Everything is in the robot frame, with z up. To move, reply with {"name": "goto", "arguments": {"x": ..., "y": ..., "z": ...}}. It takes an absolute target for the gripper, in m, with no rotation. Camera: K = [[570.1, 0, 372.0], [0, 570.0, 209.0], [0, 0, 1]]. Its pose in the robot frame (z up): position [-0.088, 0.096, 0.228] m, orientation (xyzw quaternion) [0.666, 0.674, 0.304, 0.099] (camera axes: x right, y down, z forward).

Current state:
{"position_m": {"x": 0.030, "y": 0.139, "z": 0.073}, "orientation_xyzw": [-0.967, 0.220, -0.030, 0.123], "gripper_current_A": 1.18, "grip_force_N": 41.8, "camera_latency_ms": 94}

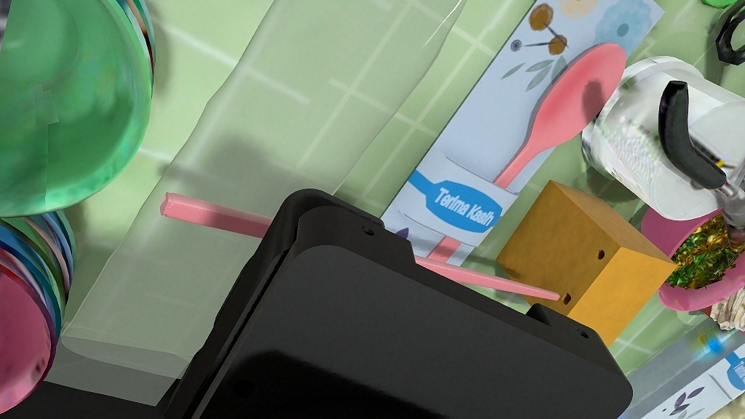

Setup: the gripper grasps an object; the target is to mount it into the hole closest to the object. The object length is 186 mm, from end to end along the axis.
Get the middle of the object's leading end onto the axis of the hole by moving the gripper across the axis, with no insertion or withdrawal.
{"name": "goto", "arguments": {"x": 0.032, "y": 0.138, "z": 0.070}}
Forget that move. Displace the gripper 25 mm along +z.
{"name": "goto", "arguments": {"x": 0.030, "y": 0.139, "z": 0.098}}
